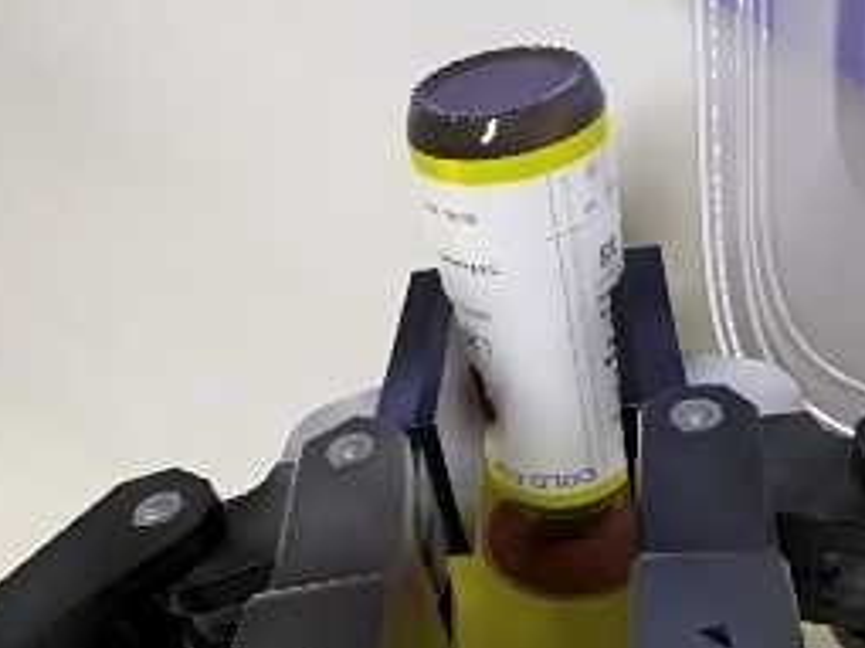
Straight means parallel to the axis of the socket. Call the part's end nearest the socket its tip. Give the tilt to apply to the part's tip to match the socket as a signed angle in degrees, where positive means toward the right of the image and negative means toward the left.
-2°

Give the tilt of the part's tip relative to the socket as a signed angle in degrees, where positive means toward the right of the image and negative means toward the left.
+2°

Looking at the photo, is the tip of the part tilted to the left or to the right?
To the right.

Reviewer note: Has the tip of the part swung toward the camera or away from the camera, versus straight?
The tip has swung 6° away from the camera.

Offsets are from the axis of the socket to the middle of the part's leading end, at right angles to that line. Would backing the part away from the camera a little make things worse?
Yes

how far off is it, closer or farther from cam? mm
farther, 4 mm
